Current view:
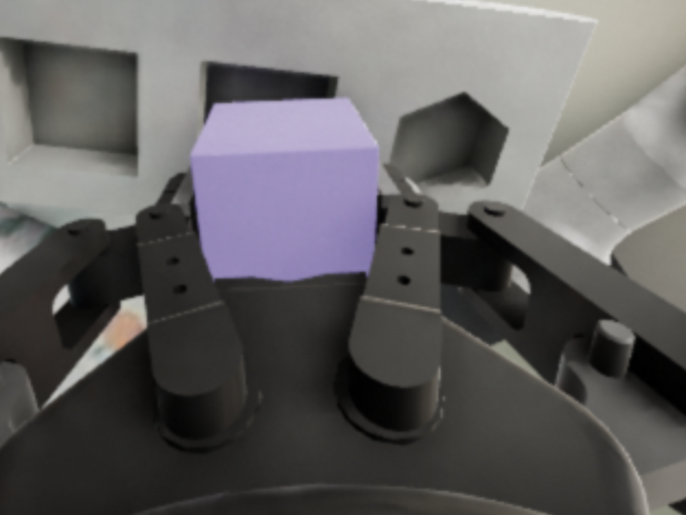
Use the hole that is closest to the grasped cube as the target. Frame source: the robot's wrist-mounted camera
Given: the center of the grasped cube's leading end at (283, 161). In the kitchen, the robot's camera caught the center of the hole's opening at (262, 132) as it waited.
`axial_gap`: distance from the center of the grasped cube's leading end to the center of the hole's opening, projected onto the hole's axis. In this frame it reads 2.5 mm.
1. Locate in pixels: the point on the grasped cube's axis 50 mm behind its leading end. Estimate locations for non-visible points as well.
(287, 232)
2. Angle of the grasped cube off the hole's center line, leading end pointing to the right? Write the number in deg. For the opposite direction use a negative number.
0
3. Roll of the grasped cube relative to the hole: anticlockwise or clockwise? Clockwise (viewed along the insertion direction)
anticlockwise
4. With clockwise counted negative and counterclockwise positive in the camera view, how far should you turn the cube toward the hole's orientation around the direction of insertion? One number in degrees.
-9°
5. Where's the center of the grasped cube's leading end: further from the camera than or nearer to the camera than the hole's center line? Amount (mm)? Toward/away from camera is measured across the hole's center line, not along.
further, 11.5 mm
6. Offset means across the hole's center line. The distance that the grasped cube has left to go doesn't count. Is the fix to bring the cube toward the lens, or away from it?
Toward the lens, 11.5 mm.
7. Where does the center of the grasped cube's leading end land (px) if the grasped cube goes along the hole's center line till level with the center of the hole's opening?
(283, 158)
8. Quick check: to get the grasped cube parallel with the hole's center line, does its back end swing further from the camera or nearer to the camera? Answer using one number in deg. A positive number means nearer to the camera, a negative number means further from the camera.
-2
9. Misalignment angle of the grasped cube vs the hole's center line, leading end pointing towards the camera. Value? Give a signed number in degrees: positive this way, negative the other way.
-2
